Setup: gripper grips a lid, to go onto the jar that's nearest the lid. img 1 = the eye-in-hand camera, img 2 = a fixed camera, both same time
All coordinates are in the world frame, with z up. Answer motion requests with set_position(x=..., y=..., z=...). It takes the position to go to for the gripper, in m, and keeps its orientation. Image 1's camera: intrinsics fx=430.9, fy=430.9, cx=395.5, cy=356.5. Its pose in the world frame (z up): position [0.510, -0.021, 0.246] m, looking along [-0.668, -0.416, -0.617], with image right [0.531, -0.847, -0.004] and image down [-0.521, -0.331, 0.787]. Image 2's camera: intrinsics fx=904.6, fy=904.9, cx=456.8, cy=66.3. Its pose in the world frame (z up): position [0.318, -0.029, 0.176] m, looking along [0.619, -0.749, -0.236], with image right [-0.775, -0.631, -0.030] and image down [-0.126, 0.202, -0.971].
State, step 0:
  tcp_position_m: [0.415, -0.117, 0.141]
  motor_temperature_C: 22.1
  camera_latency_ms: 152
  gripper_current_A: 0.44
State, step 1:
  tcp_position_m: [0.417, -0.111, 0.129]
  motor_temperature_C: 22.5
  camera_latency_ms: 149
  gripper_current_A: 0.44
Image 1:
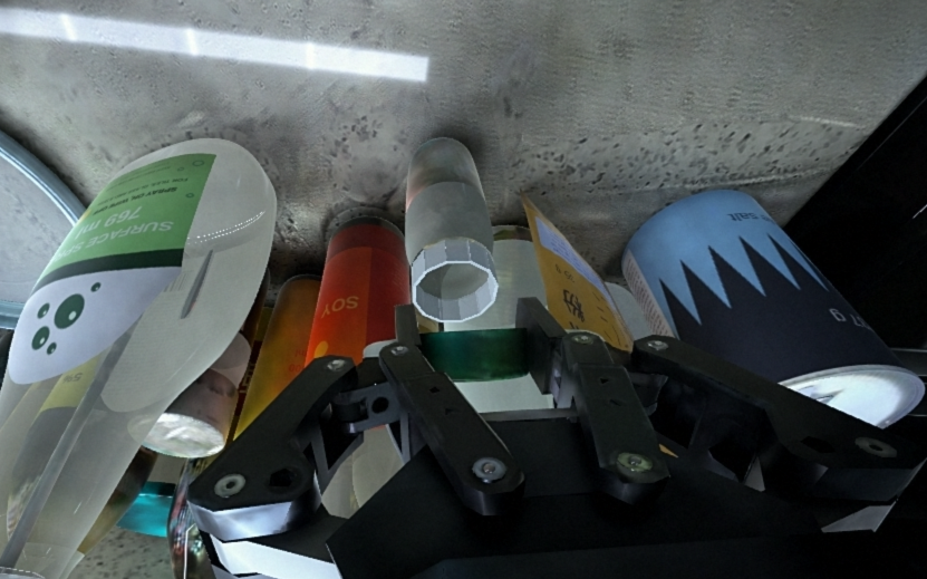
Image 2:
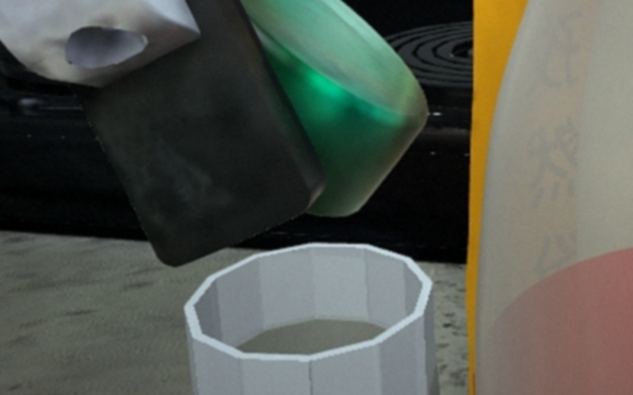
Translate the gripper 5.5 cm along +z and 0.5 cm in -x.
set_position(x=0.412, y=-0.111, z=0.184)
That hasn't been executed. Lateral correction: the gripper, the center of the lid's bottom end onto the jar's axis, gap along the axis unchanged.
set_position(x=0.409, y=-0.113, z=0.129)
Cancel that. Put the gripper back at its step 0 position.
set_position(x=0.415, y=-0.117, z=0.141)
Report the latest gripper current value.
0.44 A
